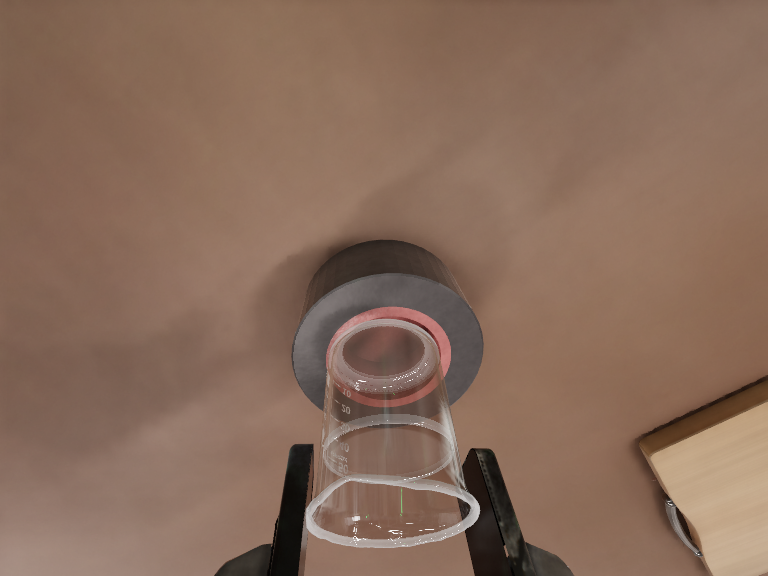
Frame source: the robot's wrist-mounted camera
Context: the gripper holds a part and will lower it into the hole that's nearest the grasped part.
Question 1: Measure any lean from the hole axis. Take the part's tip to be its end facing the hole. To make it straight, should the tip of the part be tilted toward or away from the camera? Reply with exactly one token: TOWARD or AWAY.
AWAY
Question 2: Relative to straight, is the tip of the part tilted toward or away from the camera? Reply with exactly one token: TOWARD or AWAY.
TOWARD
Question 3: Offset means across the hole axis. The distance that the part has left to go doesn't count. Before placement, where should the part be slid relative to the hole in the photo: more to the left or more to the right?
It should be slid more to the right.
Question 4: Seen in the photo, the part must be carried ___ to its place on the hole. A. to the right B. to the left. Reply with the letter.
A
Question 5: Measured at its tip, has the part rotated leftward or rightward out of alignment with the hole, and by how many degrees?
Rightward, 3°
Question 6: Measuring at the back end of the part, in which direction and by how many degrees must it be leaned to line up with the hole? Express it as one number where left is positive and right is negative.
-3°
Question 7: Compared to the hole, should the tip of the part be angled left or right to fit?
Left.
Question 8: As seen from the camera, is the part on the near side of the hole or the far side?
near
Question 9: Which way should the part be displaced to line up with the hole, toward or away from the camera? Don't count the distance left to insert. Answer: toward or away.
away
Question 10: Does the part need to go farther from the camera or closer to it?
Farther from the camera, by 8.8 mm.
